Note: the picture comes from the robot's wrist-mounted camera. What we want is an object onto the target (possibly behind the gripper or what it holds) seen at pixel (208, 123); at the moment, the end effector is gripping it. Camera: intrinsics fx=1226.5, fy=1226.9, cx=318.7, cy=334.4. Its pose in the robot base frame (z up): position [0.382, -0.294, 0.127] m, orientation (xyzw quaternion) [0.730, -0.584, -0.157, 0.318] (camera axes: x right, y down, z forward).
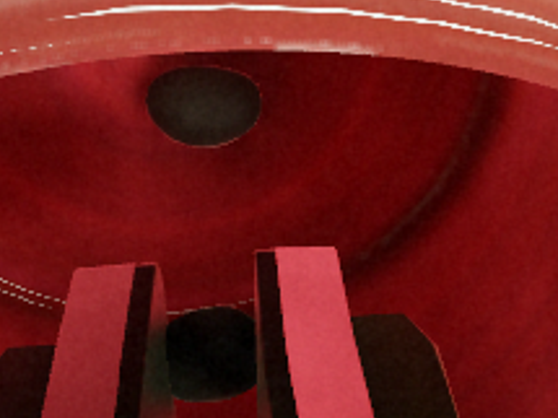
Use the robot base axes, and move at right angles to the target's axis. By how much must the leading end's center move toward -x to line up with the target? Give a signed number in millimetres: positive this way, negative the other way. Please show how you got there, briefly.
Move to the right ≈ 2.5 mm, along [0.32, -0.95, 0.00]
Move away from the viewer ≈ -2.1 mm, along [-0.95, -0.32, 0.00]
x: 2.5 × 0.32 + -2.1 × -0.95 = 2.8 mm
Answer: -2.8

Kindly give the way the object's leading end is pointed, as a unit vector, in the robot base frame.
[0.03, 0.00, -1.00]

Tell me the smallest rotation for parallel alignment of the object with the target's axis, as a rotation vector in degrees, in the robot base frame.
[0, 2, 0]

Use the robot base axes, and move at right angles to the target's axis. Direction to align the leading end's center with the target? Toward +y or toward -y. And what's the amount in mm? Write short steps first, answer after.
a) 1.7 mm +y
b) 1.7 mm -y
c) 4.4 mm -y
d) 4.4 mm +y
Move to the right ≈ 2.5 mm, along [0.32, -0.95, 0.00]
Move away from the viewer ≈ -2.1 mm, along [-0.95, -0.32, 0.00]
y: 2.5 × -0.95 + -2.1 × -0.32 = -1.7 mm
Answer: b

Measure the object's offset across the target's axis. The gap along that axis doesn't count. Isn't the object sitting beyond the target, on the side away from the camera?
Yes
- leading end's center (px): (210, 339)
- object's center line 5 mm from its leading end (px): (214, 379)
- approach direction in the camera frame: [-0.14, -0.65, 0.75]
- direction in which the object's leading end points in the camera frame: [-0.14, -0.67, 0.73]
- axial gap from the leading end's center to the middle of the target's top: 32.3 mm
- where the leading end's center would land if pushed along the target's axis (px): (187, 143)
